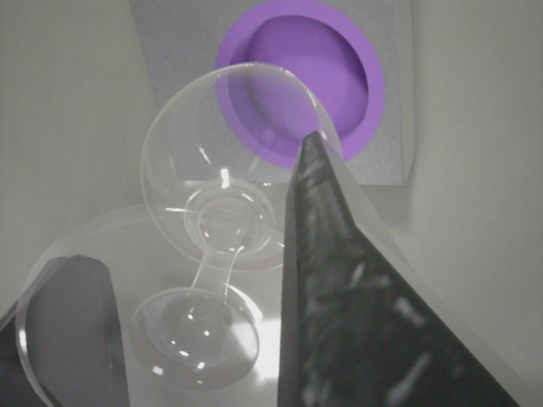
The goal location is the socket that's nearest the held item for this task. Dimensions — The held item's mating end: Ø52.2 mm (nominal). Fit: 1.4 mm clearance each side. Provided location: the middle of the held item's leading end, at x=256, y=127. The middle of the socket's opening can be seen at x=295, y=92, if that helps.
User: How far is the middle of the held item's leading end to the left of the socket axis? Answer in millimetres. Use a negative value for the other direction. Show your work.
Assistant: Leading end at x=256, y=127, socket at x=295, y=92
Gap along the axis ≈ 12.9 mm
Pushed straight in, it lands at x=269, y=114
Its miss has a component of 25.9 px to the left
Scale that way ≈ 2.49 px/mm
Offset = 25.9 / 2.49 = 10.4 mm
=> 10.4
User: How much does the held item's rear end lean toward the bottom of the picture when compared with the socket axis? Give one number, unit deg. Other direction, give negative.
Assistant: -6
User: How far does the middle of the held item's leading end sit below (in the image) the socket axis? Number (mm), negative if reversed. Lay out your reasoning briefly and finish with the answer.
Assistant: Leading end at x=256, y=127, socket at x=295, y=92
Gap along the axis ≈ 12.9 mm
Pushed straight in, it lands at x=269, y=114
Its miss has a component of 26.1 px toward the bottom of the picture
Scale that way ≈ 2.49 px/mm
Offset = 26.1 / 2.49 = 10.5 mm
=> 10.5
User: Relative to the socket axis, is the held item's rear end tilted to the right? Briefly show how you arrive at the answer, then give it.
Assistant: Leading end at x=256, y=127
50 mm back along its center line: x=241, y=180
If it were straight, that would be at x=192, y=192
The difference has a component of 46.7 px to the right
At about 3.21 px/mm, that's 46.7 / 3.21 = 14.5 mm
Its rear end leans asin(14.5 / 50) = 17° that way, so its leading end points to the left
=> Yes
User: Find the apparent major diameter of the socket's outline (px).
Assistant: 149
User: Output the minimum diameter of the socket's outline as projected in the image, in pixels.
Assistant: 134
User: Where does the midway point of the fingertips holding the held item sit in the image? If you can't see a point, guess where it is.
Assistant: x=165, y=201
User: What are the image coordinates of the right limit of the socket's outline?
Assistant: x=368, y=101
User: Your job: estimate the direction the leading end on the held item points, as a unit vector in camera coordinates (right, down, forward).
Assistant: [0.06, -0.44, 0.90]
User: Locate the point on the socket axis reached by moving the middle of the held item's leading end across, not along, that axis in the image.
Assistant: x=283, y=103
